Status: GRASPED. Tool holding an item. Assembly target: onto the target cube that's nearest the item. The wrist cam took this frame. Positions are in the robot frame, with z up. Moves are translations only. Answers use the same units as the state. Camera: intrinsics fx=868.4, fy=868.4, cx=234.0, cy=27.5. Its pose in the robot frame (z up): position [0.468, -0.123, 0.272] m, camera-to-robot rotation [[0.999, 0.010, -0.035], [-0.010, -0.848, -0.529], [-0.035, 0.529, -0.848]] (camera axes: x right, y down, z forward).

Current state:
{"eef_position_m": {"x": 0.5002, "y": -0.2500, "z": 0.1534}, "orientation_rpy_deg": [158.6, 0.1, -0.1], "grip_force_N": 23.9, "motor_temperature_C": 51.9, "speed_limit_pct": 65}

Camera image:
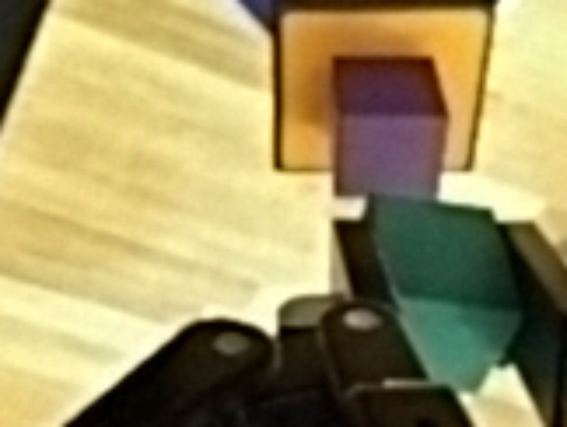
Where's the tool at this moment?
{"x": 0.5002, "y": -0.2500, "z": 0.1534}

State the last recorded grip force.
23.9 N
